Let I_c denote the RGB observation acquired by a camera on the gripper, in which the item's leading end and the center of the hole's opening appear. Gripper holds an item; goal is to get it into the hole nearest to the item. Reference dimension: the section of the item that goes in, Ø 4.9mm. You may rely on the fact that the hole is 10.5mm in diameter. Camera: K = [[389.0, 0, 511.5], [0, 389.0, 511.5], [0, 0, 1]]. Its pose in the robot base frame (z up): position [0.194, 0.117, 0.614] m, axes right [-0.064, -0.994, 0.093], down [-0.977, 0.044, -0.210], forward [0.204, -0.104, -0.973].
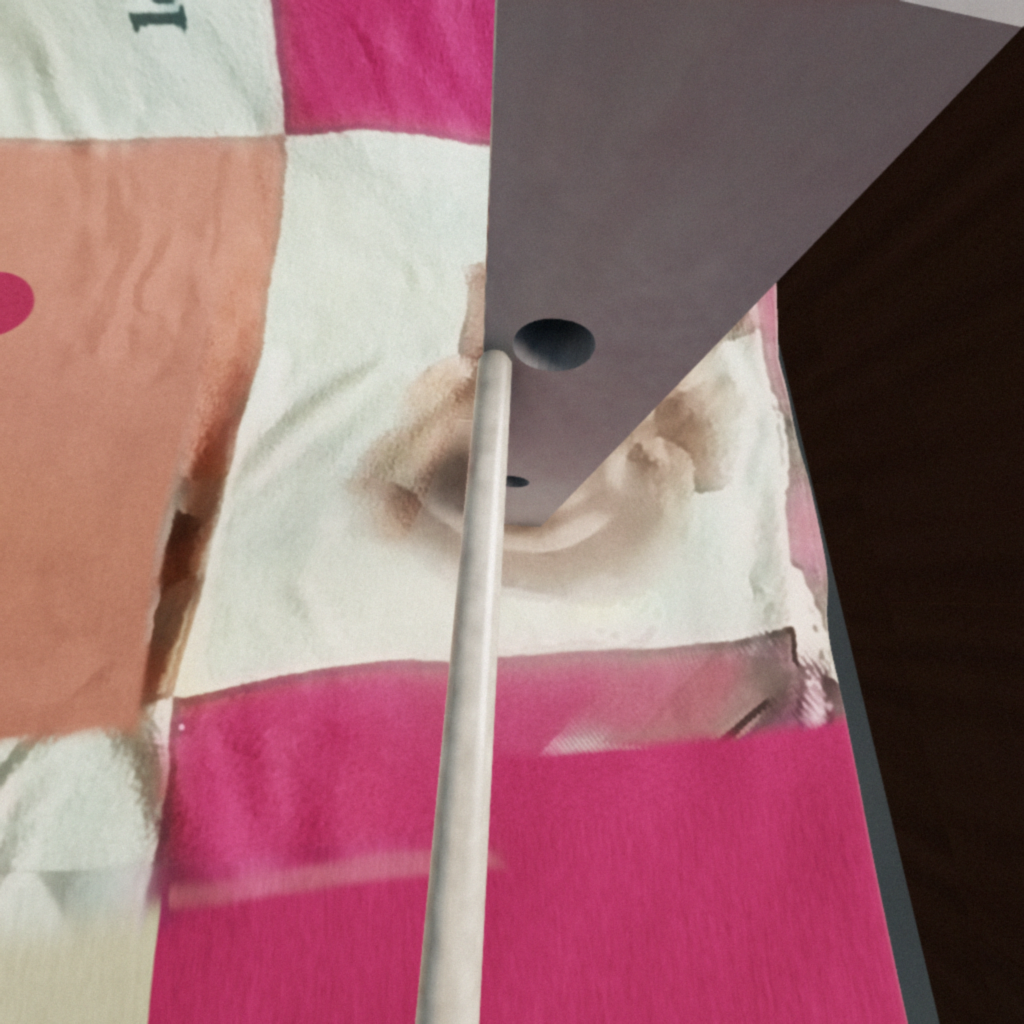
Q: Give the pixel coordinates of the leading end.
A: (495, 357)
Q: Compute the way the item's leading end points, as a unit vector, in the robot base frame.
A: [0.99, -0.12, 0.01]
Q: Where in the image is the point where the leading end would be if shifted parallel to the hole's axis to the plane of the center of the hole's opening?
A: (495, 356)
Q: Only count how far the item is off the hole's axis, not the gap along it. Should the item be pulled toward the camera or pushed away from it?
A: pulled
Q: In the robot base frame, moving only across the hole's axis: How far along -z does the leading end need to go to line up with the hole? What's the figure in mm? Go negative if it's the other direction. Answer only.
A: -3.5
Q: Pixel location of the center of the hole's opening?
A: (553, 347)
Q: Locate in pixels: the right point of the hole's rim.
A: (594, 351)
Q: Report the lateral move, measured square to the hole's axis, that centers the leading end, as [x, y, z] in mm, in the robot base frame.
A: [-1.1, -7.2, 3.5]
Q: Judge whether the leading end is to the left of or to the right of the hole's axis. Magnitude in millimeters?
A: 7.5 mm left
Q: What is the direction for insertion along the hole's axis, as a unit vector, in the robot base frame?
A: [0.99, -0.15, 0.00]
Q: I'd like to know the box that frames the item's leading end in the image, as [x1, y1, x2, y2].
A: [478, 346, 512, 367]
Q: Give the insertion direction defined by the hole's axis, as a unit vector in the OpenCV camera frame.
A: [0.09, -0.97, 0.22]
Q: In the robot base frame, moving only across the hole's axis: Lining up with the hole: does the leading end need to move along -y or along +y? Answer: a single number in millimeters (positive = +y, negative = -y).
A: -7.2
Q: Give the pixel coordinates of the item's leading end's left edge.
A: (478, 356)
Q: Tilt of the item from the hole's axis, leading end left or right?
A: left
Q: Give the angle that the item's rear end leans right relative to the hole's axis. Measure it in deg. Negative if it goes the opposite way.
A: +2
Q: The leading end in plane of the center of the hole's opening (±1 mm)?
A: yes
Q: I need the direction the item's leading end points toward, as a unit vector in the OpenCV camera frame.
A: [0.06, -0.98, 0.21]
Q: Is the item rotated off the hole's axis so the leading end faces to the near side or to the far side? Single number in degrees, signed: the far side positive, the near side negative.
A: -1
